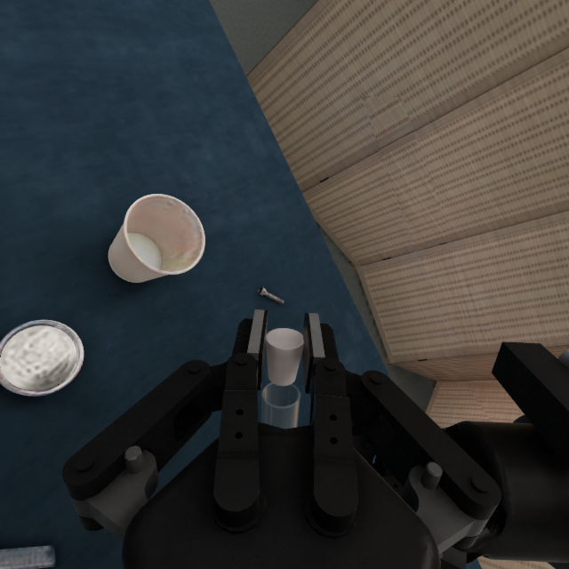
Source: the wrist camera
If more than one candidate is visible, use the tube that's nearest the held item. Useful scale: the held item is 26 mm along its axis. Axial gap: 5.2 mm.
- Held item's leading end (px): (281, 377)
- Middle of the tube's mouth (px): (281, 393)
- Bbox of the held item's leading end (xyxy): [268, 369, 295, 386]
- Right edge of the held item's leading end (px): (295, 378)
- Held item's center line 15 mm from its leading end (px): (283, 355)
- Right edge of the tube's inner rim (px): (298, 394)
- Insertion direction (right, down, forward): [-0.05, 0.90, 0.42]
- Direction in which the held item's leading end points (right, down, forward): [-0.07, 0.91, 0.41]
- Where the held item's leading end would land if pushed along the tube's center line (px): (281, 385)
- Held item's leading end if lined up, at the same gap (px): (281, 385)
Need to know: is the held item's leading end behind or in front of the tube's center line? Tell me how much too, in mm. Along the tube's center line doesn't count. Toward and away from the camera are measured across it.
Behind, 7 mm
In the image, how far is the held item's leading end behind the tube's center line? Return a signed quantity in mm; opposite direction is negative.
7
